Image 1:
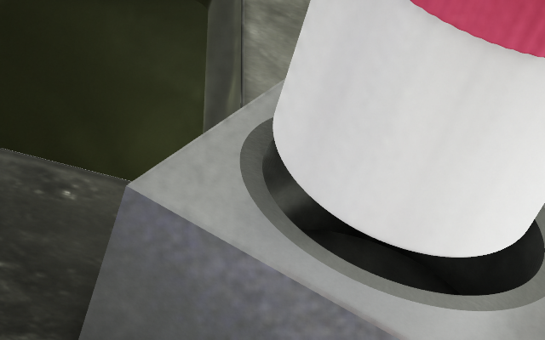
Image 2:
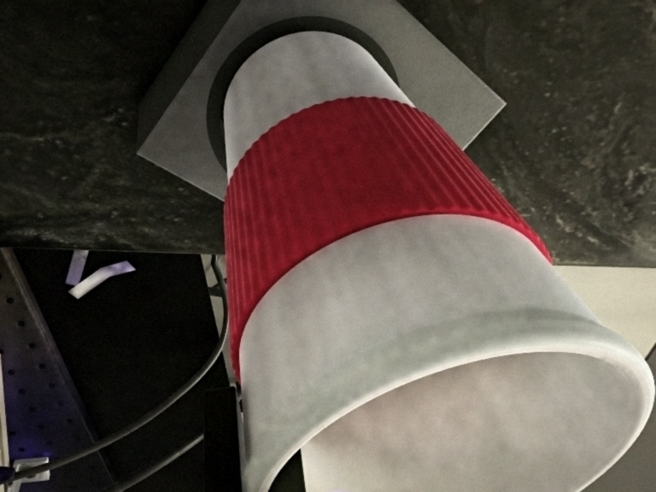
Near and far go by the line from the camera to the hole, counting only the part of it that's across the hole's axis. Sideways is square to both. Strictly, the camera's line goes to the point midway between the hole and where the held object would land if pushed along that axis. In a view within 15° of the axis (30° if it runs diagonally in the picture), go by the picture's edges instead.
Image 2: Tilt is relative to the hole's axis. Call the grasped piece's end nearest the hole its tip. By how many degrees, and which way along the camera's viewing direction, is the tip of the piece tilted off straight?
5° toward the camera
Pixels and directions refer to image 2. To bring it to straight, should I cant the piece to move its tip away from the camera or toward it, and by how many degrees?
Tip away from the camera, 5°
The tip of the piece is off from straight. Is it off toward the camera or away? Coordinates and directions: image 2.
toward
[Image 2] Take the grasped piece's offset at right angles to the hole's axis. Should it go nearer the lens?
No
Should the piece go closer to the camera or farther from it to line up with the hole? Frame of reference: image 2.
Farther
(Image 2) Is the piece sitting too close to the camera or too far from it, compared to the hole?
Too close
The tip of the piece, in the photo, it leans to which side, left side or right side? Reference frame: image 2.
right
